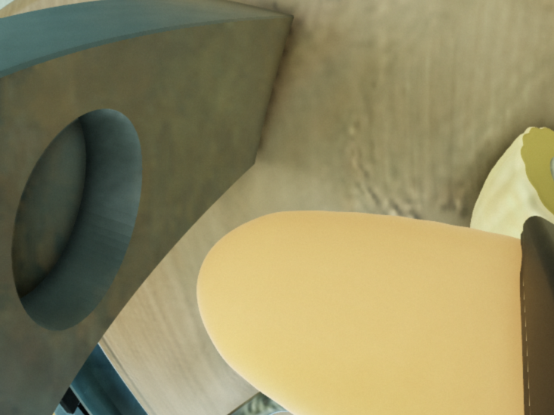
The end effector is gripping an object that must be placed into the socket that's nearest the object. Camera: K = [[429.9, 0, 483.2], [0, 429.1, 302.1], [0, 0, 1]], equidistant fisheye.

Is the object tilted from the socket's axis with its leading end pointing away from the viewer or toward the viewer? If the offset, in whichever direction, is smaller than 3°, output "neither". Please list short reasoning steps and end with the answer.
If it were straight, the object would be seen about 71° from end-on
It's seen about 77° from end-on
Its tail end leans 77 - 71 = 6° away from the viewer, so its leading end points toward the viewer
=> toward

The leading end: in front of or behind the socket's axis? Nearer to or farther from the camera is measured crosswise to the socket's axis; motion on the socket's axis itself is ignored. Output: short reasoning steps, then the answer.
Leading end at (202, 269), socket at (85, 221)
Gap along the axis ≈ 18.7 mm
Pushed straight in, it lands at (85, 229)
Its miss has a component of 2.4 px away from the viewer
Scale that way ≈ 3.98 px/mm
Offset = 2.4 / 3.98 = 0.6 mm
=> behind

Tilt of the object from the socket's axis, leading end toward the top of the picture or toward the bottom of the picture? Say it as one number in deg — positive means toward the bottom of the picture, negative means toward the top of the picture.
-2

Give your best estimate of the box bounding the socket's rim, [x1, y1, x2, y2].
[11, 108, 142, 330]

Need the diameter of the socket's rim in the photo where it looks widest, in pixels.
229 px

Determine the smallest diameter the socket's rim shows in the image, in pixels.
116 px

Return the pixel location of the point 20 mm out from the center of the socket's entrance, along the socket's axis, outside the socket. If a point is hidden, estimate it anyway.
(212, 264)

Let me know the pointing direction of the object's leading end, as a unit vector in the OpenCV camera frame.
[-0.86, -0.32, -0.40]

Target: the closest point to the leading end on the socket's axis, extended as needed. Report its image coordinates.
(203, 261)

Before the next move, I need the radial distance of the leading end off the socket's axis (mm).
1.1 mm

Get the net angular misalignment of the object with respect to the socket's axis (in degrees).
6°
